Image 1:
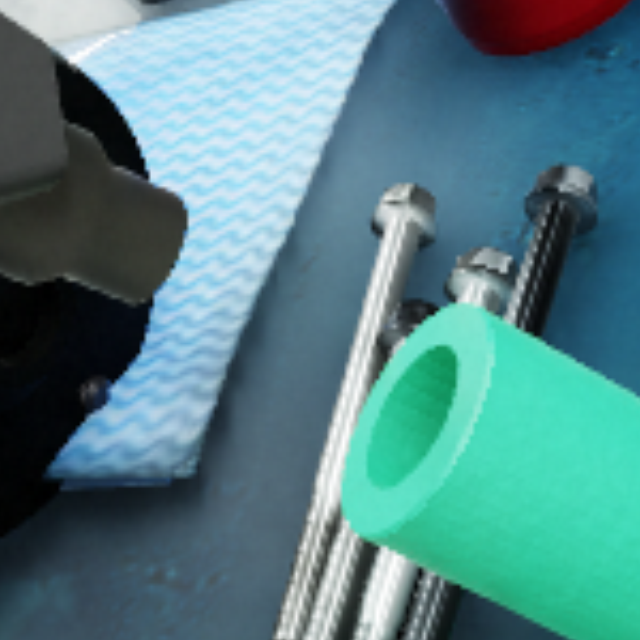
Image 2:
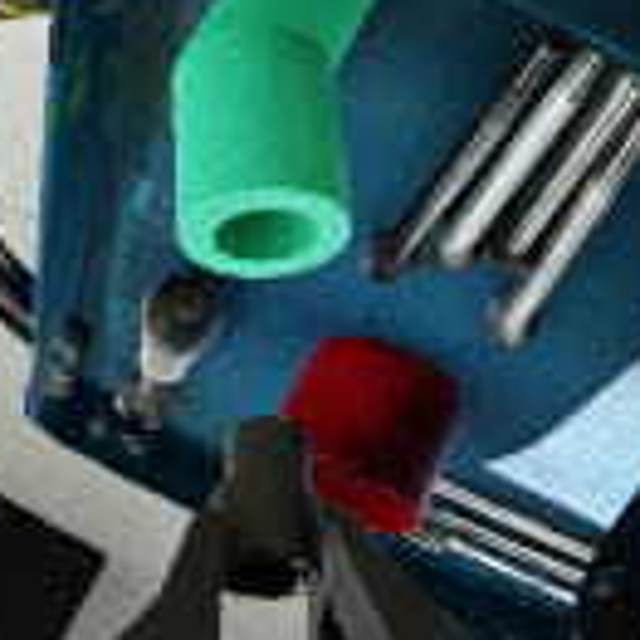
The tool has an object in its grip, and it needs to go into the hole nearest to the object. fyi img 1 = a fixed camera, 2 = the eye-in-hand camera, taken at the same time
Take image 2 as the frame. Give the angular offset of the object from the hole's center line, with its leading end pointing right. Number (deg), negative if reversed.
+5
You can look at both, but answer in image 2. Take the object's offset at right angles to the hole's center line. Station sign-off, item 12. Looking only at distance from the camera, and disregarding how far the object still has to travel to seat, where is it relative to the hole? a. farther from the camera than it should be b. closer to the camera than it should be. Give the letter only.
a
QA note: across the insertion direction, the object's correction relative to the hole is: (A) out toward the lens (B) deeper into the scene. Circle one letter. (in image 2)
A
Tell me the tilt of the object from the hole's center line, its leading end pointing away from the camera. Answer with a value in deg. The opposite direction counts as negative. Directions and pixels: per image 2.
+12
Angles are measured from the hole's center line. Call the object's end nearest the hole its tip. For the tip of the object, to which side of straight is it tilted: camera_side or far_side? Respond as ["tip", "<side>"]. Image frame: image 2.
["tip", "far_side"]
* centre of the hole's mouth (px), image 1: (411, 415)
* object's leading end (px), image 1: (159, 250)
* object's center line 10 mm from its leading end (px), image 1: (74, 215)
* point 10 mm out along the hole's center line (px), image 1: (337, 376)
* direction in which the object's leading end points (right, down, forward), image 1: [0.79, 0.36, 0.49]
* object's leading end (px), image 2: (269, 434)
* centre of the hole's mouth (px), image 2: (265, 236)
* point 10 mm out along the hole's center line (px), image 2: (270, 289)
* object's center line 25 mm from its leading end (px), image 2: (265, 579)
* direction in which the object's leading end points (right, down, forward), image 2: [0.04, -0.67, 0.74]
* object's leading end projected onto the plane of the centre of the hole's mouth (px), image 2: (256, 244)
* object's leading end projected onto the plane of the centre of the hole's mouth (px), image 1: (421, 391)
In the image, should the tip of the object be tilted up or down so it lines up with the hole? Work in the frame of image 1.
down
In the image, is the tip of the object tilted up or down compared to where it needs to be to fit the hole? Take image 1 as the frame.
up
